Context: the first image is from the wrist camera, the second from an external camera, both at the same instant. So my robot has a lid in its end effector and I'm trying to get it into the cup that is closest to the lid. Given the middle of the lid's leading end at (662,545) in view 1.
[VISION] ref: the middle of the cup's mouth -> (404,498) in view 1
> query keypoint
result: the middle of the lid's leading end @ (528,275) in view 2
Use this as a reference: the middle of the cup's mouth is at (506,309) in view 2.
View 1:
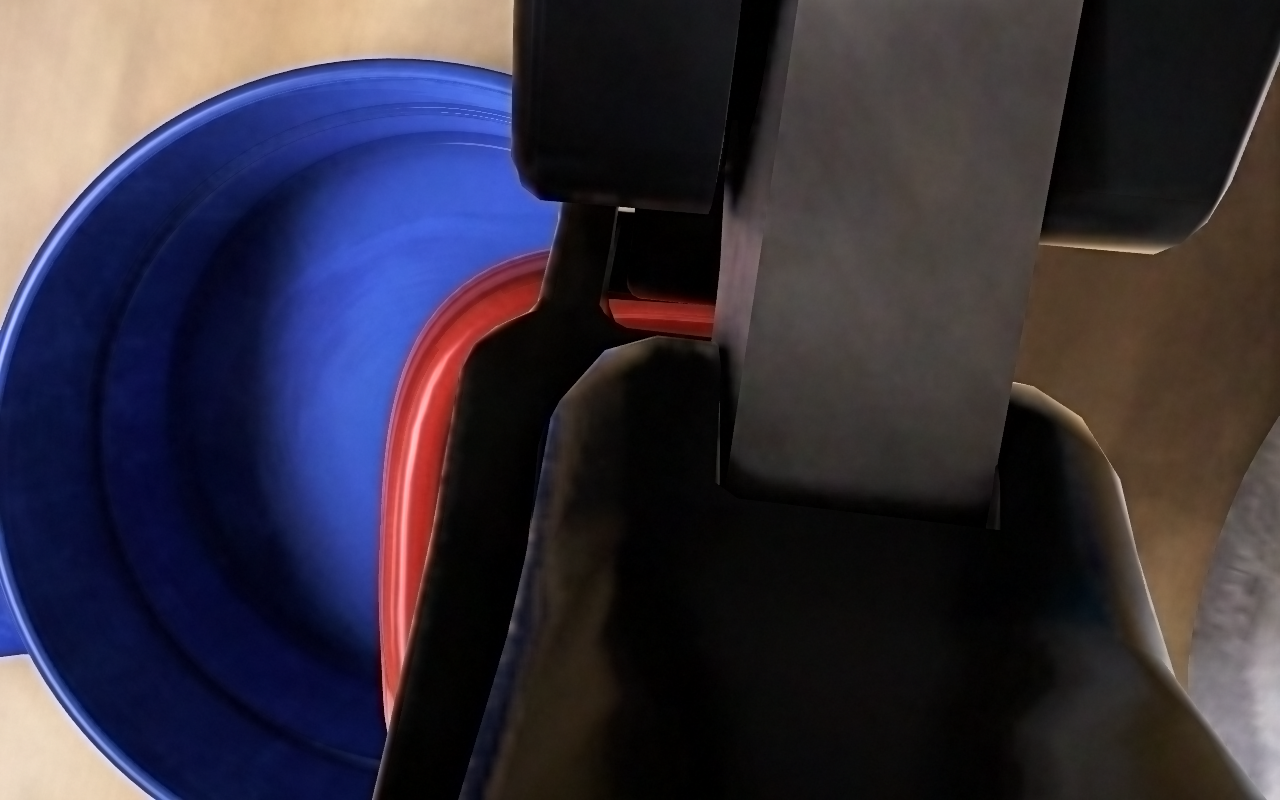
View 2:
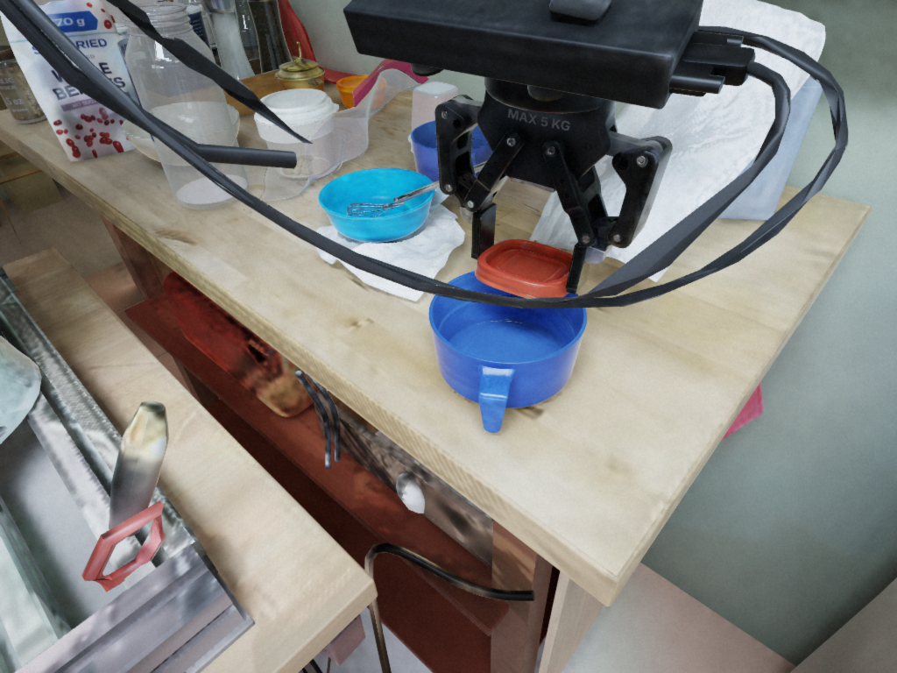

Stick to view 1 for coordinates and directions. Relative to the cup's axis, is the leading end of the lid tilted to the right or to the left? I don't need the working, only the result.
left

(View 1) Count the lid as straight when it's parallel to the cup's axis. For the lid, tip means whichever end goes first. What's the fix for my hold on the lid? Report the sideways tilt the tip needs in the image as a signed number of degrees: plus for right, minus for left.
9°

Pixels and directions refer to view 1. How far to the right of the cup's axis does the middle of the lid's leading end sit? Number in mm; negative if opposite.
31.8

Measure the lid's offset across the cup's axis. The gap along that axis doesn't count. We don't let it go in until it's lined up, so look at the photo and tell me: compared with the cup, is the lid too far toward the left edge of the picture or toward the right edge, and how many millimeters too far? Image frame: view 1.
Toward the right edge, 31.8 mm
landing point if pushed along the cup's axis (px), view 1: (662,524)
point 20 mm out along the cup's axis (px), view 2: (508,285)
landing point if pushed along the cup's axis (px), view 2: (528,286)
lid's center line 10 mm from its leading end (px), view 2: (531,262)
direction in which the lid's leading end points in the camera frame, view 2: [-0.07, 0.83, 0.56]
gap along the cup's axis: 9.1 mm
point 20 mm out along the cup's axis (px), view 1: (371,544)
